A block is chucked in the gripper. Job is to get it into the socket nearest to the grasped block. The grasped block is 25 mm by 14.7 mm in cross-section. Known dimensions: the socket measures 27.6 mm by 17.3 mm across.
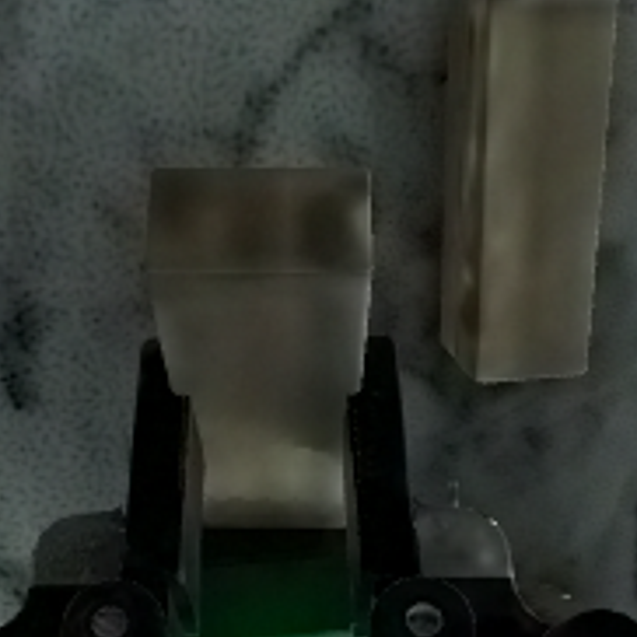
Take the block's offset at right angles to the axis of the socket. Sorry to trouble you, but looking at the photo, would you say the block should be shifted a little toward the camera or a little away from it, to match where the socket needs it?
toward
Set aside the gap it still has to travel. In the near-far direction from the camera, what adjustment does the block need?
Move it nearer the camera.
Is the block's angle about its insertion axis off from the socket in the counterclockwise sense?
No.
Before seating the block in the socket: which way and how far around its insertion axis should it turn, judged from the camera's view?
counterclockwise 8°
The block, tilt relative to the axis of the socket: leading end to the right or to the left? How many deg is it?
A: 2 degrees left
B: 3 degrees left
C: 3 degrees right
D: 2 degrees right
C
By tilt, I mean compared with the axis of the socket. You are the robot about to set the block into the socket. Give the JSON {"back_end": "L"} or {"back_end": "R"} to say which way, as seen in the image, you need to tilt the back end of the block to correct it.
{"back_end": "R"}
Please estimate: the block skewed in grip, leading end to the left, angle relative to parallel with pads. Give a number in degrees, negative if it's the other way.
0
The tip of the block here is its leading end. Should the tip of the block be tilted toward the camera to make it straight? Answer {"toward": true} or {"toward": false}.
{"toward": true}
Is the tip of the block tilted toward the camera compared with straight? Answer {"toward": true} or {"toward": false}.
{"toward": false}
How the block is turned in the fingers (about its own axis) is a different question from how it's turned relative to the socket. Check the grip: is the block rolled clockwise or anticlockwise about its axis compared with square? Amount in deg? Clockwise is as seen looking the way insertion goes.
1 degree clockwise
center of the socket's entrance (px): (264, 510)
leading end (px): (275, 489)
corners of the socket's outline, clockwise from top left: (180, 474), (334, 462), (350, 546), (189, 560)
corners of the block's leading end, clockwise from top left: (205, 451), (346, 451), (347, 529), (202, 529)
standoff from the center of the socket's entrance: 1.9 mm
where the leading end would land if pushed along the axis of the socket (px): (274, 495)
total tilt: 9 degrees
